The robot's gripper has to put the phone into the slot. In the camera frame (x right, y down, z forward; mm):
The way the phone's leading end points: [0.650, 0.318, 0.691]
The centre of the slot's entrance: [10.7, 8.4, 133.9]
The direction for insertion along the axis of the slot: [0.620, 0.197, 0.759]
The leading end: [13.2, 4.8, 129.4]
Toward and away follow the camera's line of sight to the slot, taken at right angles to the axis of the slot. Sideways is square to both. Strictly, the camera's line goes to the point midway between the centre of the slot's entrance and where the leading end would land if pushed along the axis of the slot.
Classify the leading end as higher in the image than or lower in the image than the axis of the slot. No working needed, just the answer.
higher
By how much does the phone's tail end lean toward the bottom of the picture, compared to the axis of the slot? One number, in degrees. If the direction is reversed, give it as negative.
-6
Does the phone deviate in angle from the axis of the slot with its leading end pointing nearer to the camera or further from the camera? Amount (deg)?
5° nearer
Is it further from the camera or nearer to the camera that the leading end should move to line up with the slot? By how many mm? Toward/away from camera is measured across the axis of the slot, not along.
4.1 mm further
